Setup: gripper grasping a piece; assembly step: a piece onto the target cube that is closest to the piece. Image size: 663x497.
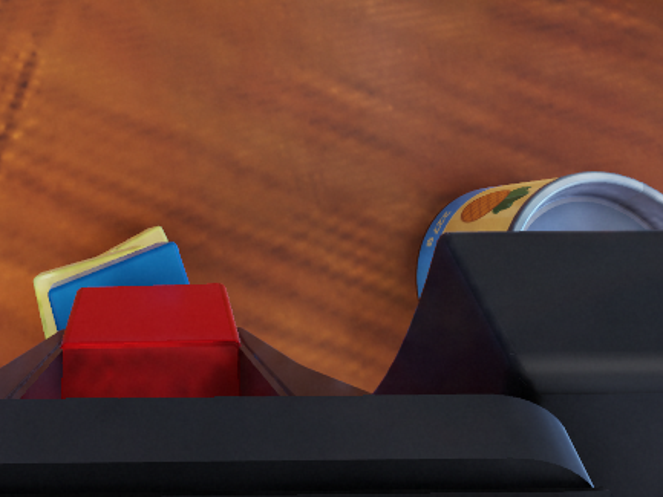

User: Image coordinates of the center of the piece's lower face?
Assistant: [152, 363]
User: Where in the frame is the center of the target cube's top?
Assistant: [134, 337]
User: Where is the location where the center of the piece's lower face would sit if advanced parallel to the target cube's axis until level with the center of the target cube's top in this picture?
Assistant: [148, 358]
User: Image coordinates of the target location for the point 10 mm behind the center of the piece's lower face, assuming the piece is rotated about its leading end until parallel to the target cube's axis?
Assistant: [157, 370]
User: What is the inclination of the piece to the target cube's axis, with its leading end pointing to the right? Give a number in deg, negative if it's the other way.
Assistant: +5
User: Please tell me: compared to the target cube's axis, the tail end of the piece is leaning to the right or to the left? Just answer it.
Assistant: left
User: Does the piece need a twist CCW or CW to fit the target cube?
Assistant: It needs an 18° twist CCW.
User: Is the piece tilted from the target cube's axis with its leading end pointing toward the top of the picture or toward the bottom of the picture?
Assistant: up
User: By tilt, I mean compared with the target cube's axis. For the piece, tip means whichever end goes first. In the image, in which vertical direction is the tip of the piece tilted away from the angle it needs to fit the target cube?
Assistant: Up
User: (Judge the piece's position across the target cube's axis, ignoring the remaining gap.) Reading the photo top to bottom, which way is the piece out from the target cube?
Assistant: Toward the bottom
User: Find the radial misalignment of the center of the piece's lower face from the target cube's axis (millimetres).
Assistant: 5
